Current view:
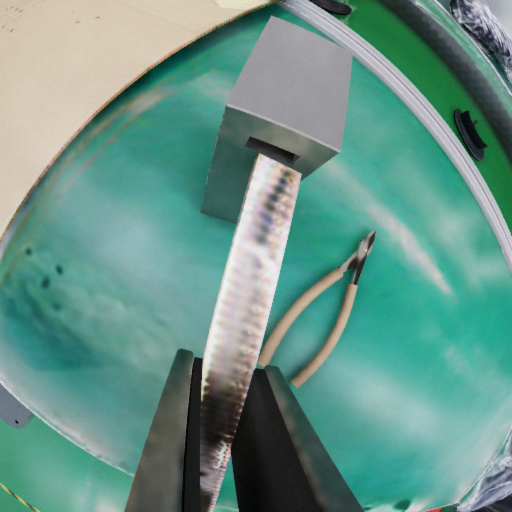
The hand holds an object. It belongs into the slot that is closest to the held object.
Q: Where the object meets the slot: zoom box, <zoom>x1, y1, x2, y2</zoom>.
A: <zoom>100, 70, 380, 350</zoom>
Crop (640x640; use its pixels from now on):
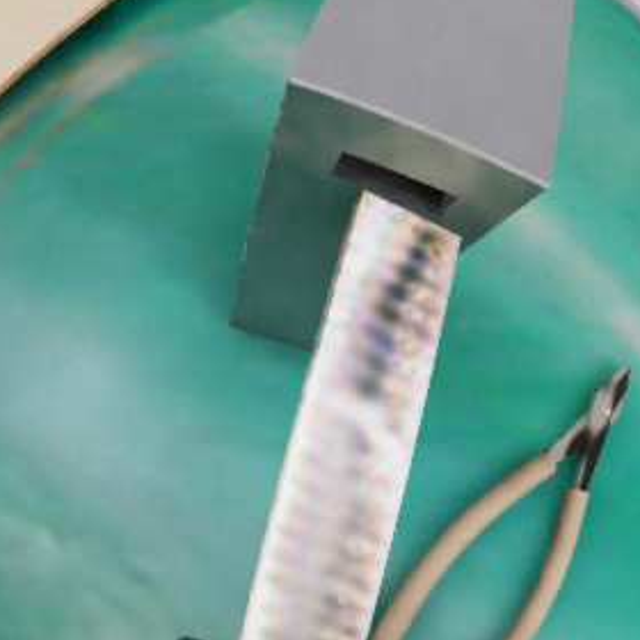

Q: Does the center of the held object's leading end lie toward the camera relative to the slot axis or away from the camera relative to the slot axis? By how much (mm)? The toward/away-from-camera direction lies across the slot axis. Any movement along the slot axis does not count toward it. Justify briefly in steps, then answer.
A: Leading end at (408, 214), slot at (393, 184)
Gap along the axis ≈ 1.4 mm
Pushed straight in, it lands at (411, 204)
Its miss has a component of 13.9 px away from the camera
Scale that way ≈ 4.37 px/mm
Offset = 13.9 / 4.37 = 3.2 mm
Answer: away, 3.2 mm

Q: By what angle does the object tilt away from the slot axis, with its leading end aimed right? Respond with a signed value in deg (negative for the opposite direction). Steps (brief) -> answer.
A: Leading end at (408, 214)
30 mm back along its center line: (341, 473)
If it were straight, that would be at (336, 472)
The difference has a component of 4.7 px right
At about 9.61 px/mm, that's 4.7 / 9.61 = 0.5 mm
Its rear end leans asin(0.5 / 30) = 1° that way, so its leading end points left
Answer: -1

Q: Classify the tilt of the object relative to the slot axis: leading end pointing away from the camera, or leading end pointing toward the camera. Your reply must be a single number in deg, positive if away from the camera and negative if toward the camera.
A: -4
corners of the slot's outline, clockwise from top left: (342, 151), (458, 197), (439, 216), (331, 174)
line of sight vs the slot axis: 59°
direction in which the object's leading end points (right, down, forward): [0.25, -0.97, 0.05]
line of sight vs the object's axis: 66°
